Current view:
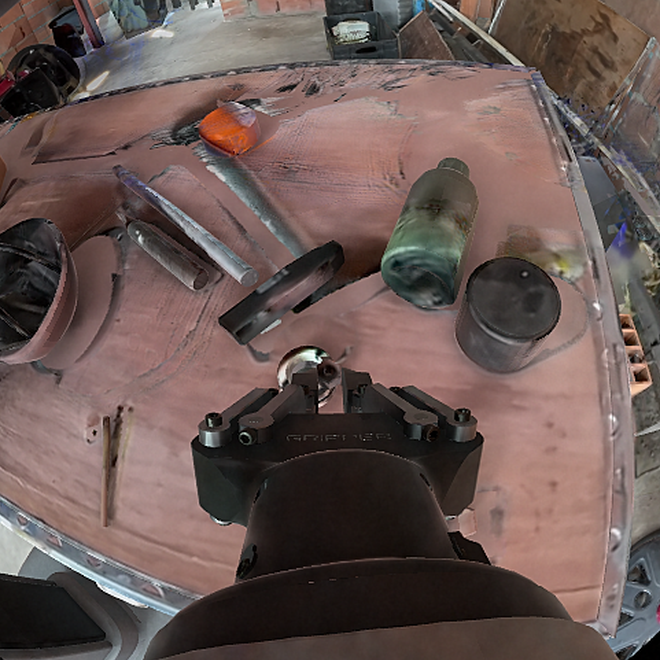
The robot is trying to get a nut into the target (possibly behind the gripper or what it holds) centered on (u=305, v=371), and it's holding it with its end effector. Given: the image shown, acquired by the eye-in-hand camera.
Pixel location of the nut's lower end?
x=328, y=378

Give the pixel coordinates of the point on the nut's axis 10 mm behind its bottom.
x=328, y=370

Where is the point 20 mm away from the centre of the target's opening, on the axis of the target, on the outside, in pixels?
x=300, y=358

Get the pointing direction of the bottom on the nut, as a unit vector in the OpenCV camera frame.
[0.00, 0.66, 0.75]

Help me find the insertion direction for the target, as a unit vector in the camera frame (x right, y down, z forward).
[0.13, 0.59, 0.80]

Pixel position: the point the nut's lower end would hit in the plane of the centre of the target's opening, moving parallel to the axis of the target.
x=331, y=387

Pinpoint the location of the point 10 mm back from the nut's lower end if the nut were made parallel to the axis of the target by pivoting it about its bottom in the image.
x=326, y=371

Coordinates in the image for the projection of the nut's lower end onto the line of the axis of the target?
x=301, y=360

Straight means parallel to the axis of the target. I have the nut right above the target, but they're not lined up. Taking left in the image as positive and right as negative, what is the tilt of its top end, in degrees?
-8.3°

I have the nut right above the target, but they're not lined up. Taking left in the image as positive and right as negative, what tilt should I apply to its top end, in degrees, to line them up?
8.3°

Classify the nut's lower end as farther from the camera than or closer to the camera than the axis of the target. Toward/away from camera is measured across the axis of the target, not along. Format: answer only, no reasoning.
Closer

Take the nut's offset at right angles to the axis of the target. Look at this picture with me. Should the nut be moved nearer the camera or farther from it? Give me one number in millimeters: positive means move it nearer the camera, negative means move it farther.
-16.6 mm
